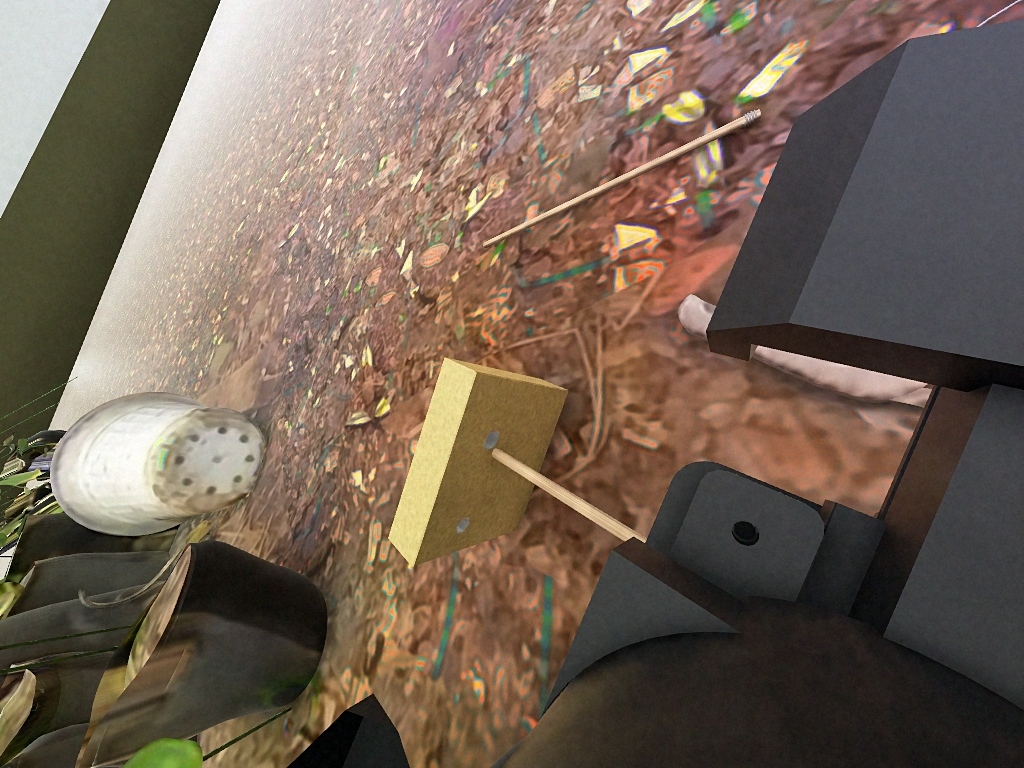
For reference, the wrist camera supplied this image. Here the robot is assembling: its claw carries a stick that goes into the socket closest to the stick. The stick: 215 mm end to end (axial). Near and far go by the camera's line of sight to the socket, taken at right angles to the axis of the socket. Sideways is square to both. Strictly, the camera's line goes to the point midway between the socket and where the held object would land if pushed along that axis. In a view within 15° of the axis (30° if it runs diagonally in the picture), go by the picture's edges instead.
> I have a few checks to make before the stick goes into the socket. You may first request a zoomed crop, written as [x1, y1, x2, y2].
[450, 410, 550, 510]
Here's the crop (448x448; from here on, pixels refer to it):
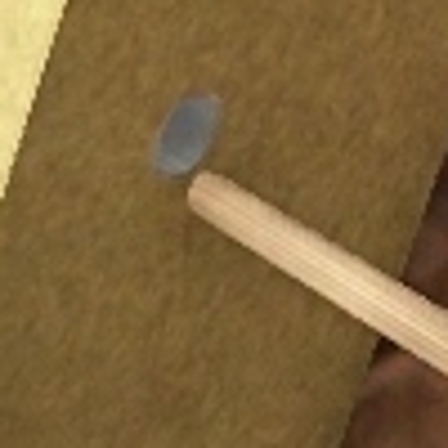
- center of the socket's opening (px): (186, 135)
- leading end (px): (200, 189)
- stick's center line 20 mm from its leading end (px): (328, 269)
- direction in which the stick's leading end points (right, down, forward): [-0.72, -0.31, 0.62]
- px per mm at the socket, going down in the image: 8.7
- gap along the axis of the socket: 3.8 mm
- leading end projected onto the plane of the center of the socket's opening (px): (177, 174)

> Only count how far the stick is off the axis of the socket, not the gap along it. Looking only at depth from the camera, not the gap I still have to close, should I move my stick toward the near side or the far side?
Toward the near side.
